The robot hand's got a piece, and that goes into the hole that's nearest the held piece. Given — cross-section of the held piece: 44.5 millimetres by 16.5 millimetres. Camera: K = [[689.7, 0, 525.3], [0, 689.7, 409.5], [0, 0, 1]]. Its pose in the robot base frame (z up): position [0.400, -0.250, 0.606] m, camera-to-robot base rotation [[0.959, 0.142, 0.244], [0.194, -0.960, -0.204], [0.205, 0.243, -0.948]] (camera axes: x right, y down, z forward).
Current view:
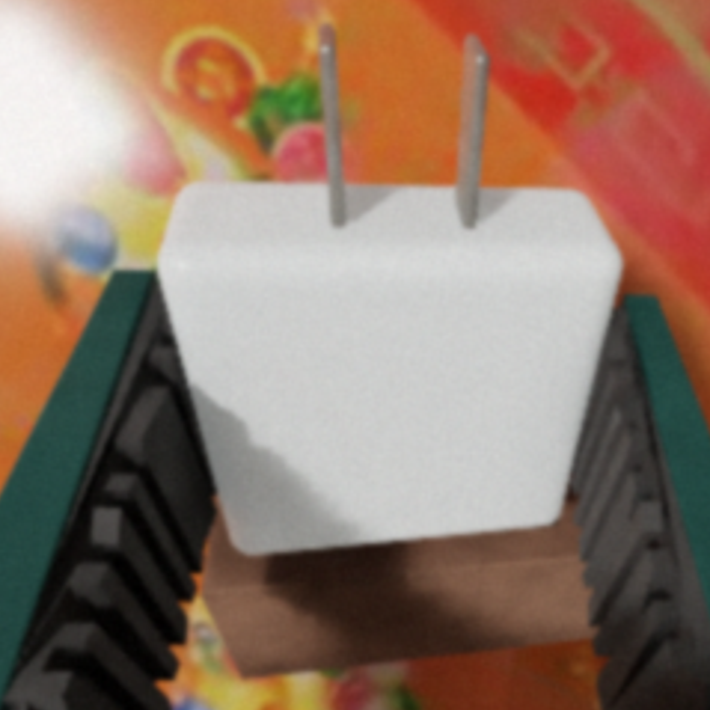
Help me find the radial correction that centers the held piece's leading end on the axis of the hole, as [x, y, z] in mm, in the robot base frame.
[2.4, 5.1, -6.6]

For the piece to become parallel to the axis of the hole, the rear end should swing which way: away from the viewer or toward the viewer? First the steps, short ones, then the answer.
If it were straight, the piece would be seen about 34° from end-on
It's seen about 39° from end-on
Its rear end leans 39 - 34 = 5° away from the viewer, so its leading end points toward the viewer
Answer: toward

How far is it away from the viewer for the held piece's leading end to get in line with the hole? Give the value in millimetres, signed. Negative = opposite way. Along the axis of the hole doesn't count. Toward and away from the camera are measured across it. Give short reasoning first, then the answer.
Leading end at (401, 502), hole at (420, 490)
Gap along the axis ≈ 8.9 mm
Pushed straight in, it lands at (402, 535)
Its miss has a component of 43.6 px toward the viewer
Scale that way ≈ 5.33 px/mm
Offset = 43.6 / 5.33 = 8.2 mm
Answer: 8.2

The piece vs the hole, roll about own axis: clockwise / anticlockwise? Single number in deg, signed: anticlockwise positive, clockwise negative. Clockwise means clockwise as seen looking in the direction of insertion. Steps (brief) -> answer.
Across its leading end, its midline runs from (241, 516) to (545, 489)
Matched to the hole, that would run from (242, 512) to (546, 493)
So it's rolled about 2° anticlockwise
Answer: 2

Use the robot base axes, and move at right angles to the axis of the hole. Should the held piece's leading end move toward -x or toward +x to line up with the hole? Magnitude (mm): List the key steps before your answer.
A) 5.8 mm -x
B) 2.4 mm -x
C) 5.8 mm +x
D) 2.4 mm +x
Move to the right ≈ 2.9 mm, along [0.99, 0.17, 0.04]
Move away from the viewer ≈ 8.2 mm, along [-0.06, 0.56, -0.83]
x: 2.9 × 0.99 + 8.2 × -0.06 = 2.4 mm
Answer: D

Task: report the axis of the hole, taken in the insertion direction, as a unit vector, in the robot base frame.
[0.16, -0.81, -0.56]

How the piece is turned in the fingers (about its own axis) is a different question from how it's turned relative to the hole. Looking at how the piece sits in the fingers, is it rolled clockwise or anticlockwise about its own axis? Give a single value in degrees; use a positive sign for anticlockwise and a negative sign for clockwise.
6

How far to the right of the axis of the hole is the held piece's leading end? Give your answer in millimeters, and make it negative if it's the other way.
-2.9

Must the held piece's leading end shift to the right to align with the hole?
yes

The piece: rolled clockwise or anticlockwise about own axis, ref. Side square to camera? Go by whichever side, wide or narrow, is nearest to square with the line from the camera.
anticlockwise

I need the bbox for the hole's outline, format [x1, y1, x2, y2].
[270, 441, 566, 550]

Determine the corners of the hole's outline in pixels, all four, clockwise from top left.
(277, 457), (546, 441), (566, 525), (270, 550)

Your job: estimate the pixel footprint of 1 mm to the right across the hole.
6.2
